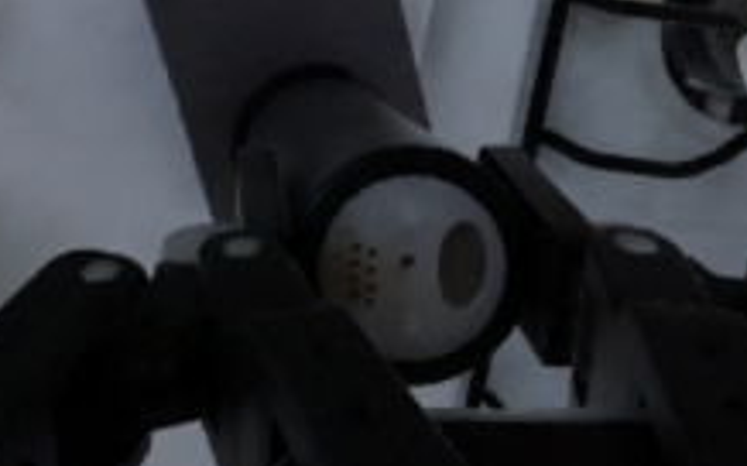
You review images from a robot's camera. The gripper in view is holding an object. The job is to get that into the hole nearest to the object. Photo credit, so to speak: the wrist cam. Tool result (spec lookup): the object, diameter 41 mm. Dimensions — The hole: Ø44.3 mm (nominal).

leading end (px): [323, 158]
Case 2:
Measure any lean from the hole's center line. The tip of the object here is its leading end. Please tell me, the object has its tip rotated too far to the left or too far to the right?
Too far to the right.
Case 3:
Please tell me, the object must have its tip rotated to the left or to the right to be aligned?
To the left.
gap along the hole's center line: 5 mm
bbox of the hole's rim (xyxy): [231, 62, 396, 224]
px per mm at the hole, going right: 3.7
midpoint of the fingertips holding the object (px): [370, 191]
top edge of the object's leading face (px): [324, 78]
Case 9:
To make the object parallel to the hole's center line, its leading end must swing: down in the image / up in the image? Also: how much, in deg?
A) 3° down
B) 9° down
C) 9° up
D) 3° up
C
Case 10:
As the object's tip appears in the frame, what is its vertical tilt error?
Tip tilted down
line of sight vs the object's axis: 13°
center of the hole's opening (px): [314, 145]
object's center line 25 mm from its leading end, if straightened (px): [352, 195]
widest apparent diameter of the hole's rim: 170 px
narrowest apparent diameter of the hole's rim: 156 px
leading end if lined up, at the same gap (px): [319, 151]
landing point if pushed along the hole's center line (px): [318, 151]
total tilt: 12°
